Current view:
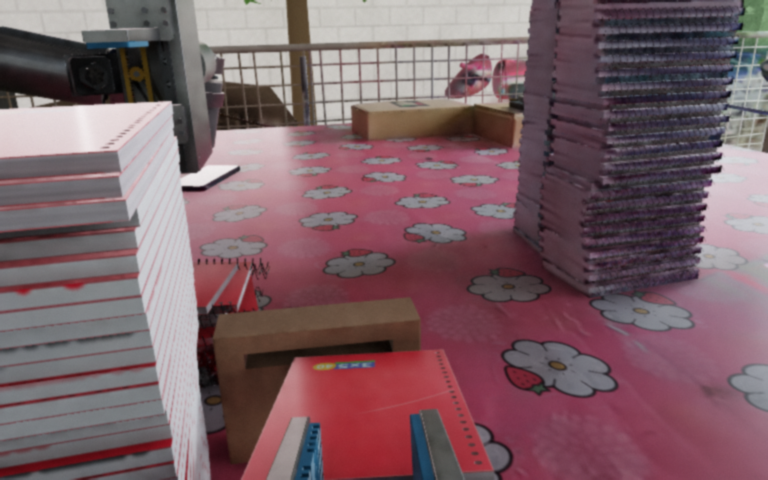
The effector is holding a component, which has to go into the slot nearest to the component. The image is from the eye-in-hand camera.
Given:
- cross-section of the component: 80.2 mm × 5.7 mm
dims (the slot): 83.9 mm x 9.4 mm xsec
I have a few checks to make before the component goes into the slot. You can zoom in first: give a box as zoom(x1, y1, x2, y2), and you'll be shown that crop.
zoom(160, 120, 520, 480)
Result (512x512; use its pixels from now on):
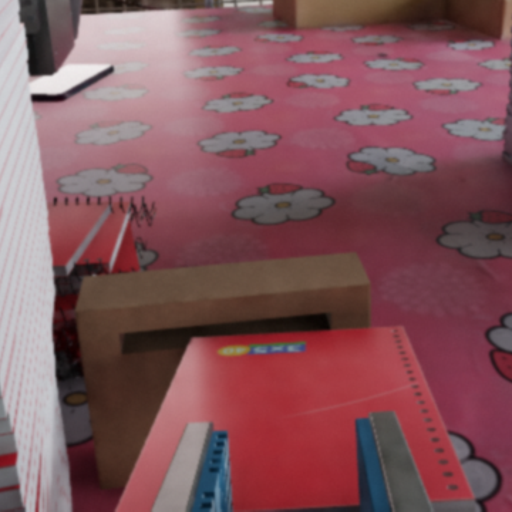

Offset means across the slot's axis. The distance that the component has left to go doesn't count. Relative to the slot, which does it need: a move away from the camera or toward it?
away

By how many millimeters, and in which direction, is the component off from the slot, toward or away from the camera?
2.9 mm toward the camera

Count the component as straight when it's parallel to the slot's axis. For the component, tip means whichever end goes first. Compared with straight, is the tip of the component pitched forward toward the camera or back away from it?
The tip is pitched back away from the camera.

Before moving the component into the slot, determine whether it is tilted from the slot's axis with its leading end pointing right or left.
Right

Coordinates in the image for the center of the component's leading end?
(297, 339)

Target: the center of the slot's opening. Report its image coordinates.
(227, 333)

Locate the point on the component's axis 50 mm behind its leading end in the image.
(297, 388)

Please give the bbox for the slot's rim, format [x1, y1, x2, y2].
[118, 312, 331, 354]

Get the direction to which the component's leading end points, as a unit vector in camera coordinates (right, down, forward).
[-0.02, -0.10, 0.99]

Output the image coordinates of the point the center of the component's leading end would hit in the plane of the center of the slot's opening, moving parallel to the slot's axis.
(291, 314)

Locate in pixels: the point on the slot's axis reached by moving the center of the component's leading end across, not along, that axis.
(229, 358)
